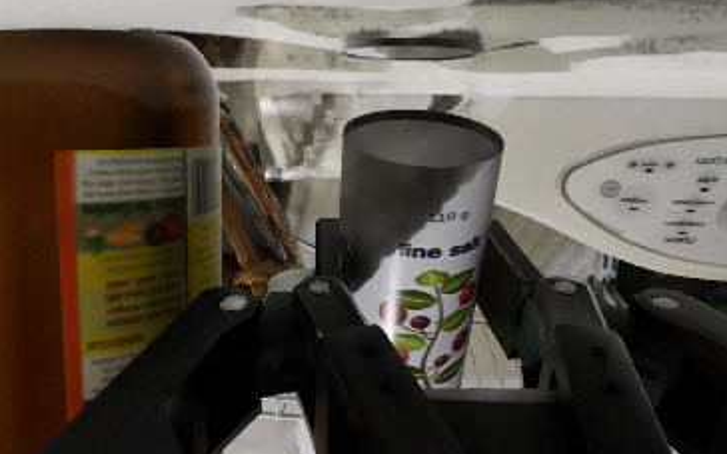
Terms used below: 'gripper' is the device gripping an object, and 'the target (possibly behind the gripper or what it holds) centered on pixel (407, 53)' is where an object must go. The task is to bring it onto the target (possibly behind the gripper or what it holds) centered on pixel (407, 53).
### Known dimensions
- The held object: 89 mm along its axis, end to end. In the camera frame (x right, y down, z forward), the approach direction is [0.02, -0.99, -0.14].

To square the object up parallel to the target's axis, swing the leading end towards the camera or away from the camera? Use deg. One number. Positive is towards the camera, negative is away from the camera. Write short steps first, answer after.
If it were straight, the object would be seen about 91° from end-on
It's seen about 110° from end-on
Its rear end leans 110 - 91 = 19° away from the camera, so its leading end points towards the camera
Answer: -19
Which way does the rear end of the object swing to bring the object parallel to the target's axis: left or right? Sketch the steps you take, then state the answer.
Leading end at (422, 134)
50 mm back along its center line: (404, 295)
If it were straight, that would be at (413, 324)
The difference has a component of 10.1 px left
At about 3.63 px/mm, that's 10.1 / 3.63 = 2.8 mm
Its rear end leans asin(2.8 / 50) = 3° that way, so its leading end points right
Answer: Right
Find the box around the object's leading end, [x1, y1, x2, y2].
[342, 109, 504, 167]
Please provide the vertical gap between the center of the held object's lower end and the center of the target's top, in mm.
21.7
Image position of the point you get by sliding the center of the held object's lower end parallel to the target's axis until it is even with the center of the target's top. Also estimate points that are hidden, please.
(426, 47)
